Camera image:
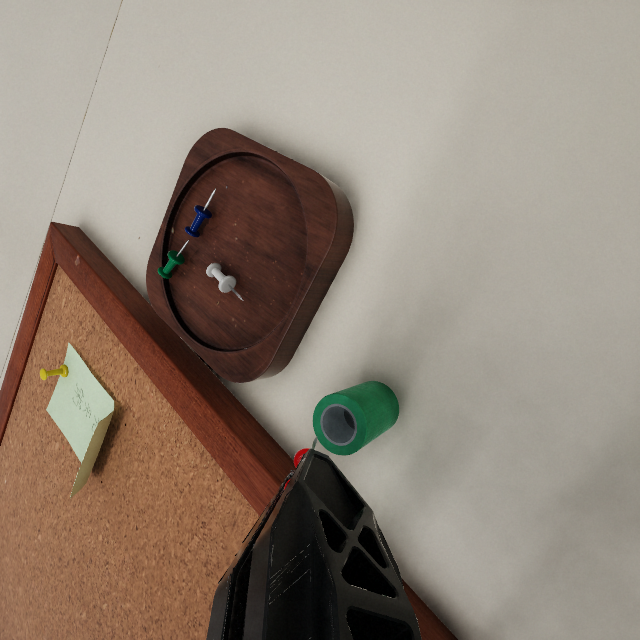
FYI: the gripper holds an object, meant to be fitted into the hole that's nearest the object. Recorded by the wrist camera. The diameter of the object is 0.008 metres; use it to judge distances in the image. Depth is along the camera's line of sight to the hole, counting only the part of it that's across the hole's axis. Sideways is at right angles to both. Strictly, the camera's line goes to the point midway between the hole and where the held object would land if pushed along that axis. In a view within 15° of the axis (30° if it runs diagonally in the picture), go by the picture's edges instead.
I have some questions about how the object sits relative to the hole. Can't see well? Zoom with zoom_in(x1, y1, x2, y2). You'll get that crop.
zoom_in(270, 370, 370, 470)
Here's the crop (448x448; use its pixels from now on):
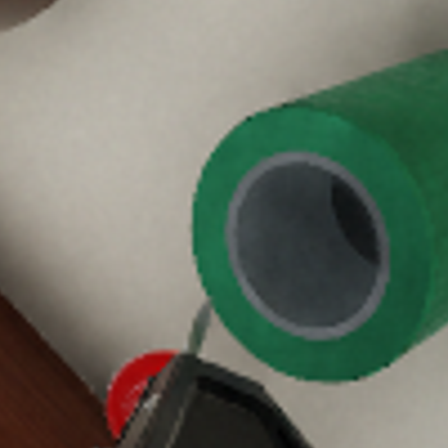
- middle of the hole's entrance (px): (305, 245)
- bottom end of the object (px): (210, 295)
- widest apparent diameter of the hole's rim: 170 px
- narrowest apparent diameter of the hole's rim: 139 px
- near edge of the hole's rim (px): (369, 212)
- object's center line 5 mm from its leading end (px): (195, 340)
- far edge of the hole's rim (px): (244, 275)
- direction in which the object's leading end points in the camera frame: [0.19, -0.29, 0.94]
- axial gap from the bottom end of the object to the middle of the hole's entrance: 4.0 mm
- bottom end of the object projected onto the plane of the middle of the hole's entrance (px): (241, 279)
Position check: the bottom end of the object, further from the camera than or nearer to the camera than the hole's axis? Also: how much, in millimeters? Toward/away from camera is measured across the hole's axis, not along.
further, 5.9 mm
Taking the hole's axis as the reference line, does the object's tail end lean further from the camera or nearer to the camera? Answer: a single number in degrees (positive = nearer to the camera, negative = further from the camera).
8
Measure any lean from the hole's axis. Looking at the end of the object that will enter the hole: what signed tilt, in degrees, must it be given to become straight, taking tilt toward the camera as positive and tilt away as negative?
8°
